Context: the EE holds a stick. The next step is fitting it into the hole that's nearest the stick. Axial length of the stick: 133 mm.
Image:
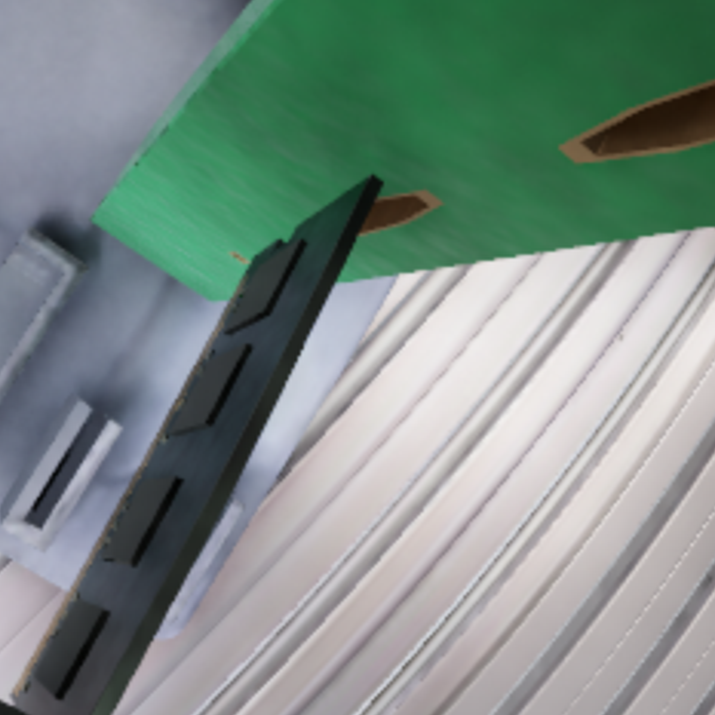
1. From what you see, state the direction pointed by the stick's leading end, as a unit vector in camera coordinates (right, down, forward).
[0.44, -0.80, 0.42]
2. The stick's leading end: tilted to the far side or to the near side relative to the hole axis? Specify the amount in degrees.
12.6° to the far side
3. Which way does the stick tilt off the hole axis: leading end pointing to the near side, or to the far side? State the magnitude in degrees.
12.6° to the far side
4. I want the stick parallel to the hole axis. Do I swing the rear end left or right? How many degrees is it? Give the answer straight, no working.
3.7° left
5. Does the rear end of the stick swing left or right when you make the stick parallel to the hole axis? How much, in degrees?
3.7° left
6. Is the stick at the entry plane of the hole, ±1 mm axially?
No
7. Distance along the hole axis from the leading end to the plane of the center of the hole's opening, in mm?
8 mm
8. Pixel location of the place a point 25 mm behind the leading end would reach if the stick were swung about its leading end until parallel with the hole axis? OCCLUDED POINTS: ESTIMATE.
[192, 413]
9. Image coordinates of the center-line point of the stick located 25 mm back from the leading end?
[209, 413]
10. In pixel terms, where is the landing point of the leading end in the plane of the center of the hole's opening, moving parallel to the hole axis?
[346, 165]
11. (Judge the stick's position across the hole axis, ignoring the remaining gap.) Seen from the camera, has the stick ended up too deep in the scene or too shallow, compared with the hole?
Too shallow
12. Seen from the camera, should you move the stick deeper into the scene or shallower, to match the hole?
Deeper
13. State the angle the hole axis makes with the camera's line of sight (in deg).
71.6
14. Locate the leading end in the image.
[310, 222]
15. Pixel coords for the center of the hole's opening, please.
[367, 218]
